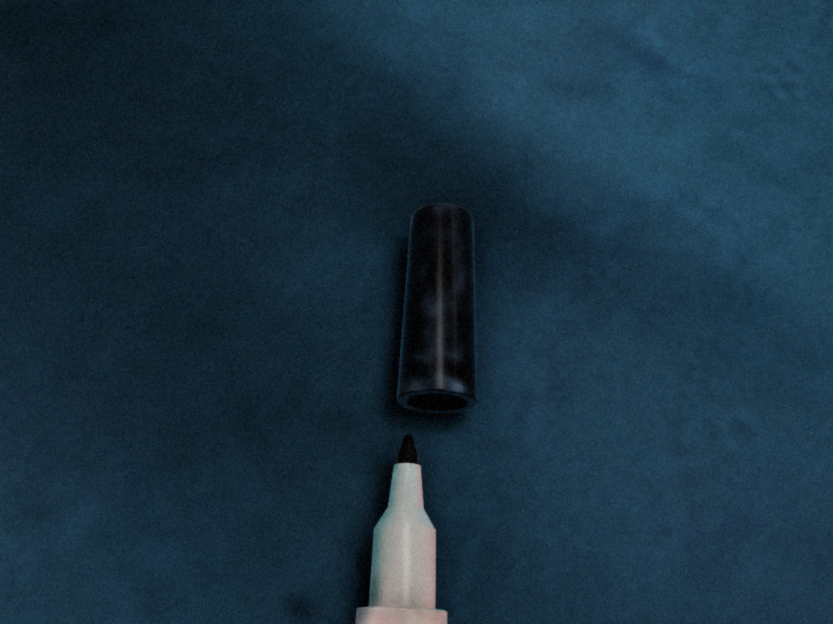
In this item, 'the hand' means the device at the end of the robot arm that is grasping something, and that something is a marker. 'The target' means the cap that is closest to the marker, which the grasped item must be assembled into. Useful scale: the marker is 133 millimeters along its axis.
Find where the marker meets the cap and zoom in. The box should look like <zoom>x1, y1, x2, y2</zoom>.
<zoom>240, 300, 530, 590</zoom>
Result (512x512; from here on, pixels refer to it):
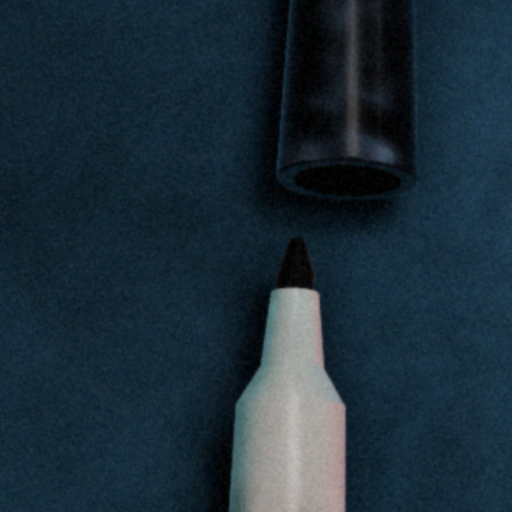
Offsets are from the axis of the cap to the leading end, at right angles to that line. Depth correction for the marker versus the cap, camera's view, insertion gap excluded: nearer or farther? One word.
farther
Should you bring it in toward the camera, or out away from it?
Out away from it
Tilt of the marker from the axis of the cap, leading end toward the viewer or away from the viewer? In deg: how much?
0°
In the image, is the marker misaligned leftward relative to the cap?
Yes
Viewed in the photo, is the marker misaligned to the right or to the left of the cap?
Left
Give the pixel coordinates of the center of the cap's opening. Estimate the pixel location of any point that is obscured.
(347, 181)
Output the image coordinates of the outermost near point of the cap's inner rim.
(348, 164)
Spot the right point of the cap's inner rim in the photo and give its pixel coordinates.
(401, 183)
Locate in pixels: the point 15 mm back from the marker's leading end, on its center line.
(291, 377)
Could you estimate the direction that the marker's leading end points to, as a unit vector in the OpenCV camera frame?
[0.03, -0.92, 0.39]
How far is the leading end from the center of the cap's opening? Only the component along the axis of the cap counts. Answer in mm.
8.1 mm
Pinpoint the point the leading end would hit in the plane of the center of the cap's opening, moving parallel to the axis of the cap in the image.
(300, 169)
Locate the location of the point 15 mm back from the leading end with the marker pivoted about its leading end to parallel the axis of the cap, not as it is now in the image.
(291, 377)
